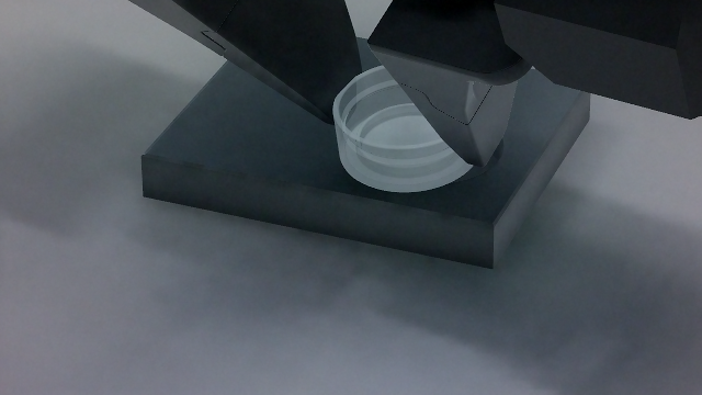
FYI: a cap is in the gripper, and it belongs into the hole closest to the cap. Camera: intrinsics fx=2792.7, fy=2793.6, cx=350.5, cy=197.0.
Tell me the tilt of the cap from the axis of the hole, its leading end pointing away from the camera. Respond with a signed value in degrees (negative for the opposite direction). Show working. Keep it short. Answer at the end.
Leading end at (411, 150)
10 mm back along its center line: (407, 110)
If it were straight, that would be at (411, 107)
The difference has a component of 2.7 px nearer to the camera
At about 2.44 px/mm, that's 2.7 / 2.44 = 1.1 mm
Its top leans asin(1.1 / 10) = 6° that way, so its leading end points further from the camera
Final answer: 6

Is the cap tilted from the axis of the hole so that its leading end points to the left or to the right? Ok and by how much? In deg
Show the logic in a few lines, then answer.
Leading end at (411, 150)
10 mm back along its center line: (407, 110)
If it were straight, that would be at (411, 107)
The difference has a component of 3.8 px to the left
At about 4.93 px/mm, that's 3.8 / 4.93 = 0.8 mm
Its top leans asin(0.8 / 10) = 5° that way, so its leading end points to the right
Final answer: right, 5°

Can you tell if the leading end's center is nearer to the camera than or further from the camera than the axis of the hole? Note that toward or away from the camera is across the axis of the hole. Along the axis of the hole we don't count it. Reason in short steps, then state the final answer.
Leading end at (411, 150), hole at (426, 144)
Gap along the axis ≈ 3.7 mm
Pushed straight in, it lands at (410, 165)
Its miss has a component of 21.1 px nearer to the camera
Scale that way ≈ 2.46 px/mm
Offset = 21.1 / 2.46 = 8.6 mm
Final answer: nearer
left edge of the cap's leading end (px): (339, 154)
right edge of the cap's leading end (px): (482, 146)
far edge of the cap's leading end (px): (410, 107)
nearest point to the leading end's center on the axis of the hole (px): (426, 129)
